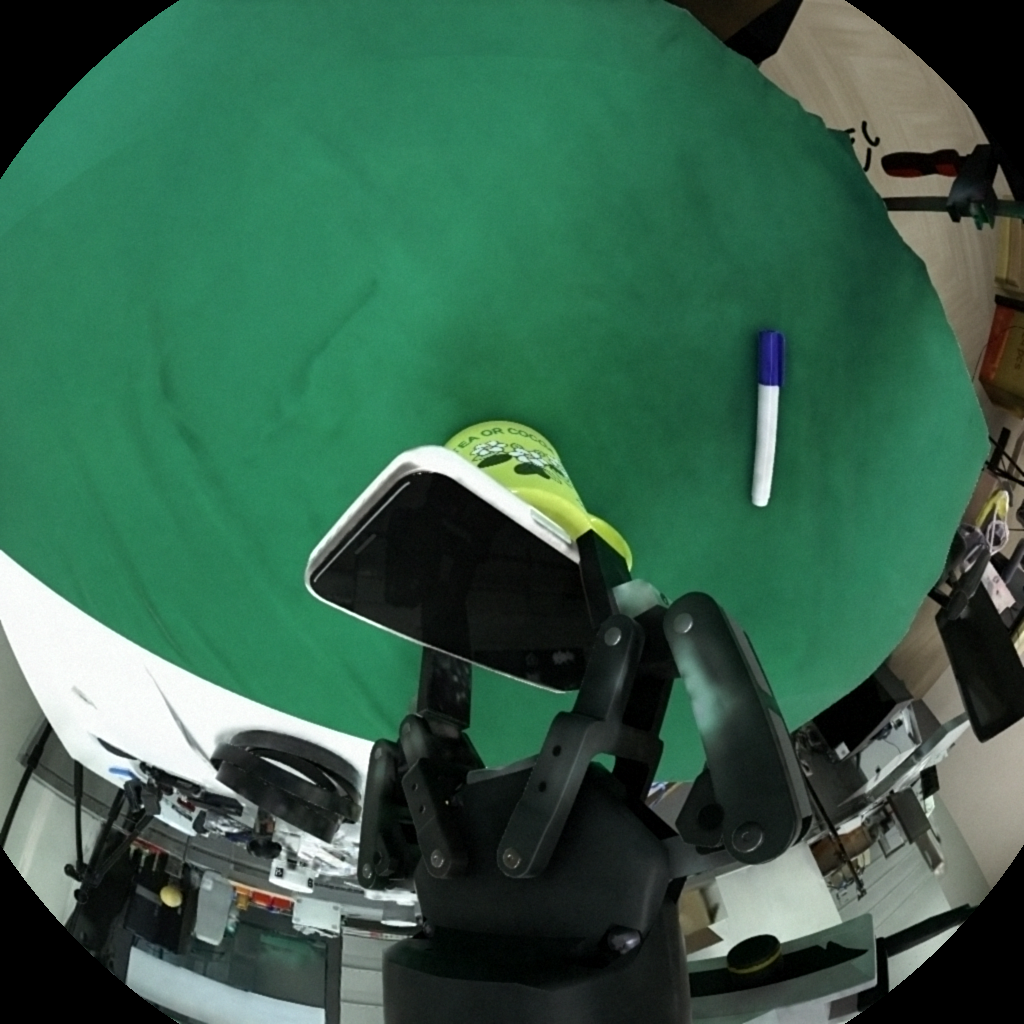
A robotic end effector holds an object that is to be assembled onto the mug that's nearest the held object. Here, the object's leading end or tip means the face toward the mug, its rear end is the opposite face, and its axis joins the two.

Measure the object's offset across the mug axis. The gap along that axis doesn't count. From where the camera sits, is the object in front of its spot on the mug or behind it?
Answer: in front
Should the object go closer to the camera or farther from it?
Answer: Farther
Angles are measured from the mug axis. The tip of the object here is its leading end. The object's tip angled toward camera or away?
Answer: toward
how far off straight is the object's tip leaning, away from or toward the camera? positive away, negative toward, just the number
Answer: -15°
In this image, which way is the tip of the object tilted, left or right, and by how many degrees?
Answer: Right, 2 degrees
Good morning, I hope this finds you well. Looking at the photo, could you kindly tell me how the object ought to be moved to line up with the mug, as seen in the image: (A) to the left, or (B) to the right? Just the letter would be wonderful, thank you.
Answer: B
